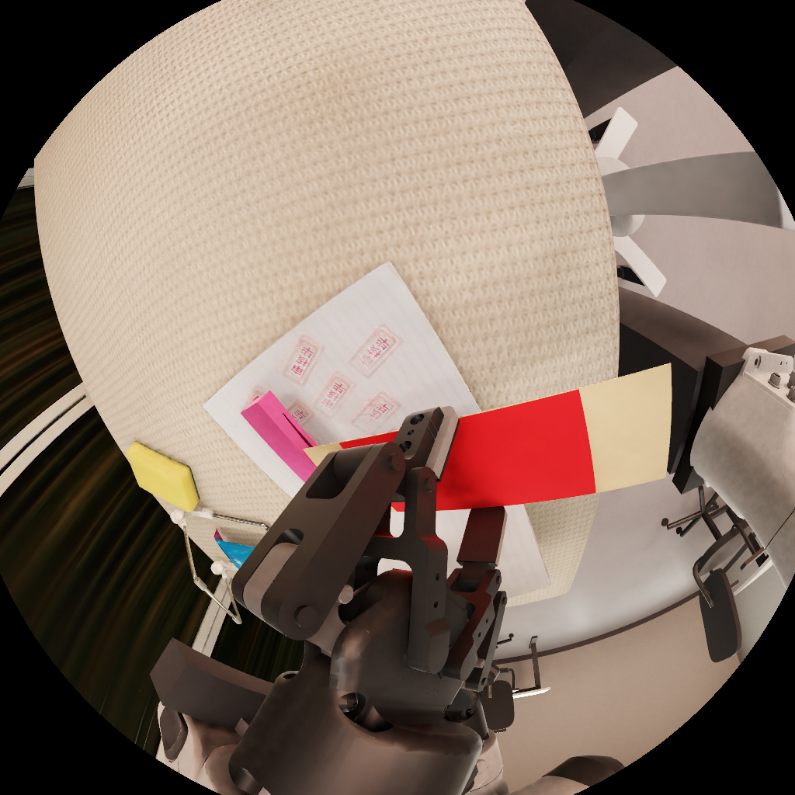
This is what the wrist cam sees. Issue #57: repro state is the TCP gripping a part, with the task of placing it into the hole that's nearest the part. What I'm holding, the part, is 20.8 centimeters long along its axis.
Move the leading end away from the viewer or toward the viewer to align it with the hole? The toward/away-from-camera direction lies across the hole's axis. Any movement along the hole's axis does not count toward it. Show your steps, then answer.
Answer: Leading end at (332, 483), hole at (313, 449)
Gap along the axis ≈ 8.5 mm
Pushed straight in, it lands at (326, 484)
Its miss has a component of 7.3 px away from the viewer
Scale that way ≈ 1.12 px/mm
Offset = 7.3 / 1.12 = 6.5 mm
Answer: toward
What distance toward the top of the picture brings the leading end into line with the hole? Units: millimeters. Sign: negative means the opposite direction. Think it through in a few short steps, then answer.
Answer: Leading end at (332, 483), hole at (313, 449)
Gap along the axis ≈ 8.5 mm
Pushed straight in, it lands at (326, 484)
Its miss has a component of 35.9 px toward the bottom of the picture
Scale that way ≈ 1.35 px/mm
Offset = 35.9 / 1.35 = 26.6 mm
Answer: 26.6
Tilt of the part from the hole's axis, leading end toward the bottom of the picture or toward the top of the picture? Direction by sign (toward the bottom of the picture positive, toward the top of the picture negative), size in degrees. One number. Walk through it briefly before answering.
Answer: Leading end at (332, 483)
50 mm back along its center line: (386, 479)
If it were straight, that would be at (381, 480)
The difference has a component of 0.9 px toward the bottom of the picture
At about 1.63 px/mm, that's 0.9 / 1.63 = 0.6 mm
Its back end leans asin(0.6 / 50) = 1° that way, so its leading end points toward the top of the picture
Answer: -1
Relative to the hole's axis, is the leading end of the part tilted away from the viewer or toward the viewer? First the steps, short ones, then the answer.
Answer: Leading end at (332, 483)
50 mm back along its center line: (386, 479)
If it were straight, that would be at (381, 480)
The difference has a component of 5.9 px away from the viewer
At about 1.16 px/mm, that's 5.9 / 1.16 = 5.1 mm
Its back end leans asin(5.1 / 50) = 6° that way, so its leading end points toward the viewer
Answer: toward
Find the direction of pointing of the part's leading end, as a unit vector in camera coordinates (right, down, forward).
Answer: [-0.80, 0.23, 0.55]
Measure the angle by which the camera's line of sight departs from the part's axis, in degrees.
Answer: 42°
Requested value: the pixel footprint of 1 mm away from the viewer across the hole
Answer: 1.1
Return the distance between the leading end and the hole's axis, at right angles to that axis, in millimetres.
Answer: 27.4 mm
